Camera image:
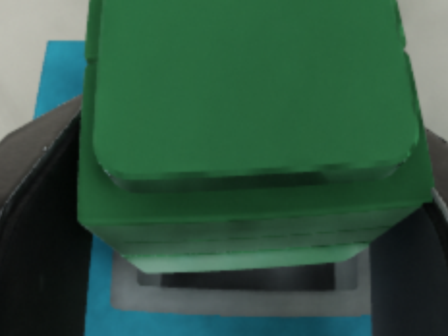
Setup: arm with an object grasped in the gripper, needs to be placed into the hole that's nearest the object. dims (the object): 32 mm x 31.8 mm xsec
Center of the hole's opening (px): (249, 182)
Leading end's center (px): (239, 170)
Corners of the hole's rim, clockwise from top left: (151, 82), (352, 86), (358, 290), (136, 285)
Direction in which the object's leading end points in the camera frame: [-0.06, 0.42, 0.91]
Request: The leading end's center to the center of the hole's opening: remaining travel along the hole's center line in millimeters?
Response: Hard to tell from nearly end-on: probably 4 to 15 mm. A side view would help.
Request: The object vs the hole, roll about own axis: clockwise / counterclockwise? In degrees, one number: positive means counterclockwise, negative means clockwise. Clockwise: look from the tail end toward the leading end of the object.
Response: 5
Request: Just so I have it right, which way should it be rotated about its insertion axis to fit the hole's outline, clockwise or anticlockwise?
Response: Clockwise
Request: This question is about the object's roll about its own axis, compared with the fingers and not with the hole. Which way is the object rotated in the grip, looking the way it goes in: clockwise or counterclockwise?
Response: counterclockwise
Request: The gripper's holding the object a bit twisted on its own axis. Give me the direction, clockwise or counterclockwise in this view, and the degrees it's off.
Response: Counterclockwise, 6°
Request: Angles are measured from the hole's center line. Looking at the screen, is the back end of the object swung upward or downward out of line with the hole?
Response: upward
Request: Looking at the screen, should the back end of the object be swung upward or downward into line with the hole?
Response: downward
